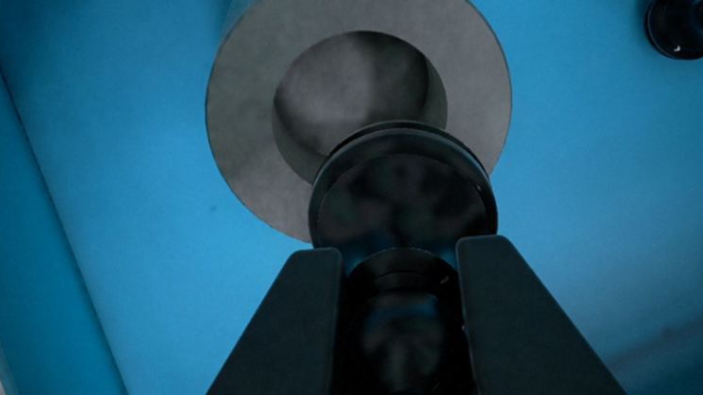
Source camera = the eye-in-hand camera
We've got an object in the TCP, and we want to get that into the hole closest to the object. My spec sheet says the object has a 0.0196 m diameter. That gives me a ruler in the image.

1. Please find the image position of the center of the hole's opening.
[359, 117]
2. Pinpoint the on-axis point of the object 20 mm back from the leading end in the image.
[404, 304]
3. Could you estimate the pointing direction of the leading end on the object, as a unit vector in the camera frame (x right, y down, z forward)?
[0.11, -0.34, 0.93]
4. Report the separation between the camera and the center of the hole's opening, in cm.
9.0 cm
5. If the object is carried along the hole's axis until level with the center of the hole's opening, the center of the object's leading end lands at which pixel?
[386, 161]
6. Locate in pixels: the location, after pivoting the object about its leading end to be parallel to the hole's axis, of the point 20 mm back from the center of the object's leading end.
[437, 307]
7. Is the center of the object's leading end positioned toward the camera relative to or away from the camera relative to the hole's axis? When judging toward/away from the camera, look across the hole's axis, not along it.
away
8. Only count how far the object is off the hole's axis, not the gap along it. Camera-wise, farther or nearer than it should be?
Farther
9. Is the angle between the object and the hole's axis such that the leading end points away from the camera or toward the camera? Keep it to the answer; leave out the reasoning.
away
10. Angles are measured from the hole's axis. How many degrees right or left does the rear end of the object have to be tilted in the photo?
7.4° right.
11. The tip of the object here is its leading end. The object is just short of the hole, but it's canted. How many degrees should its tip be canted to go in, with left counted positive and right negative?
+7.4°
